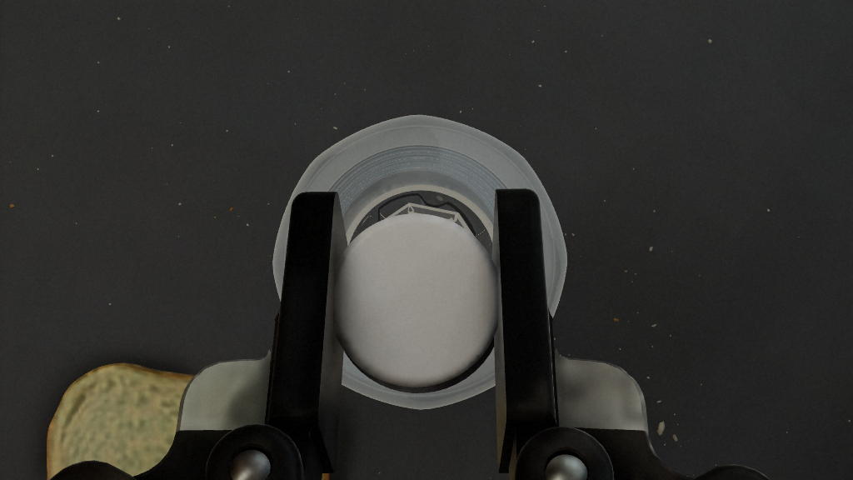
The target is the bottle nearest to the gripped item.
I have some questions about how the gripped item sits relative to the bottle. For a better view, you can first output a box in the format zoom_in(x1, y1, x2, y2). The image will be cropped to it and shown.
zoom_in(270, 170, 580, 480)
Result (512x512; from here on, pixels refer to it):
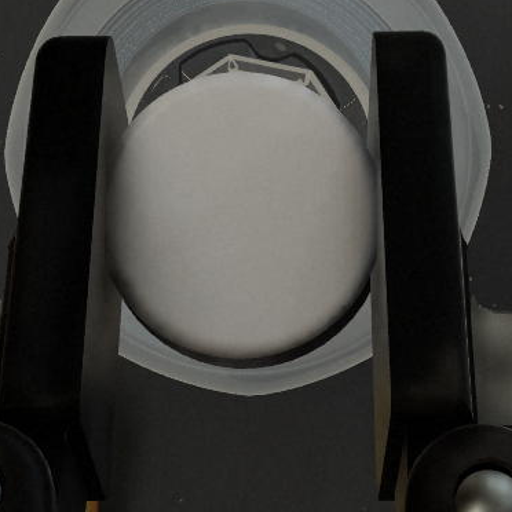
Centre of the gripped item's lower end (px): (245, 226)

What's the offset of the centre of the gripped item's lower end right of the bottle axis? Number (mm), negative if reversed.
-0.6

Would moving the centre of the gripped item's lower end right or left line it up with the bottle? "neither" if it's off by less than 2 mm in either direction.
neither
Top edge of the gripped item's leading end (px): (245, 88)
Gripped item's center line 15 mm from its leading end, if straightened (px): (245, 237)

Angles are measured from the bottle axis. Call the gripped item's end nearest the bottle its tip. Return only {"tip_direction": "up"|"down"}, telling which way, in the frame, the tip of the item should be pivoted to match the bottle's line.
{"tip_direction": "up"}

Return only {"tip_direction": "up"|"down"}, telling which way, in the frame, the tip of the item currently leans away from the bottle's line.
{"tip_direction": "down"}

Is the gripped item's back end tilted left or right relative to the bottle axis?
Left

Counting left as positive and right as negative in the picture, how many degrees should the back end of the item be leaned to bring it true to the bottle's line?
-2°

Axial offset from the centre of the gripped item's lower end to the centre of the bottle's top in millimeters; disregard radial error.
Can't tell exactly from nearly end-on: roughly 0 to 17 mm. A side view would settle it.
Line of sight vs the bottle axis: 1 degree

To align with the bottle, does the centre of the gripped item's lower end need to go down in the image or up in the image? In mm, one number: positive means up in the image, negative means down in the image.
+6.4

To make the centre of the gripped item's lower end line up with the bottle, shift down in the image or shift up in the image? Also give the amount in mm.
Up, 6.4 mm
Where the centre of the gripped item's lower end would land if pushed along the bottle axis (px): (244, 224)
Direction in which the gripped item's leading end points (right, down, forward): [0.02, 0.15, 0.99]
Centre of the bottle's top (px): (251, 160)
